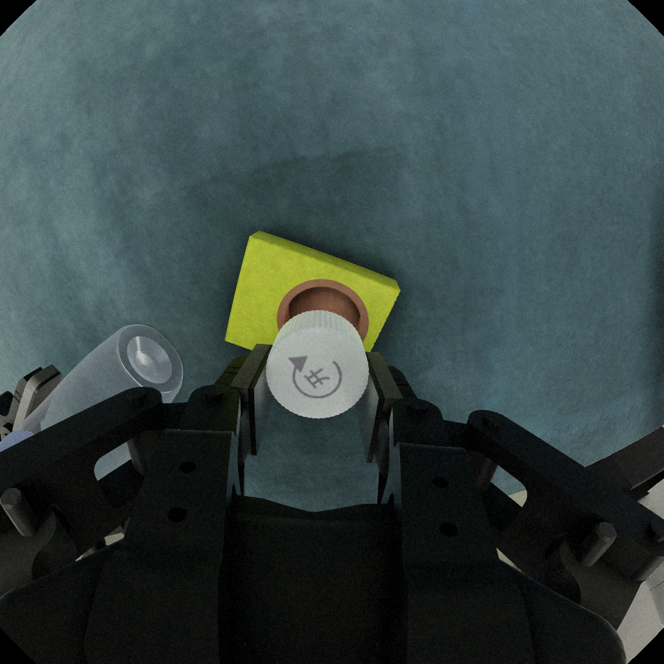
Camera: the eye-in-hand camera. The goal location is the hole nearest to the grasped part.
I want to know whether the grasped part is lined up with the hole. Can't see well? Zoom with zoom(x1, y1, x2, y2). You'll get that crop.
zoom(230, 260, 430, 460)
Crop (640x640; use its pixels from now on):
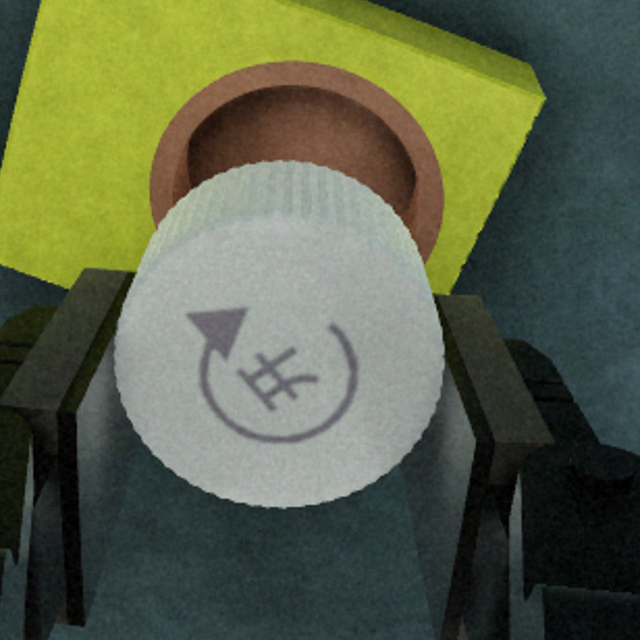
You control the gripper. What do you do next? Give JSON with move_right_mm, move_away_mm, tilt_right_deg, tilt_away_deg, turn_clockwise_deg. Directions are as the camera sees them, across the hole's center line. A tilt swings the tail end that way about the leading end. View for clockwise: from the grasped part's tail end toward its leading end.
{"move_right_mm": -0.5, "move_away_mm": 0.1, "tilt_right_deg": -3, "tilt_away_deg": 10, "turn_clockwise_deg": 0}
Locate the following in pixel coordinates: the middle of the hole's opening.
(295, 202)
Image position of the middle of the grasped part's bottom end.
(282, 299)
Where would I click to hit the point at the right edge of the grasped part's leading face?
(423, 321)
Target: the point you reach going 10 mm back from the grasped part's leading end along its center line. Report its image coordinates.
(280, 337)
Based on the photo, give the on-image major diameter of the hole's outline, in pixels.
247
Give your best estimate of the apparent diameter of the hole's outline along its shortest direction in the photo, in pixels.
221
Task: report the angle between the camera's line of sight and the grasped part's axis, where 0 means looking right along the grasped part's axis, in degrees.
23
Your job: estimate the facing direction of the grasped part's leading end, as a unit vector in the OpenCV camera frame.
[-0.02, -0.32, 0.95]
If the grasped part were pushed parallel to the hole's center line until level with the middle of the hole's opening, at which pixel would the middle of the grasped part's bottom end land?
(299, 203)
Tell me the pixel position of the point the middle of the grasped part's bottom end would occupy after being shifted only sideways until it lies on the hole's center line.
(277, 299)
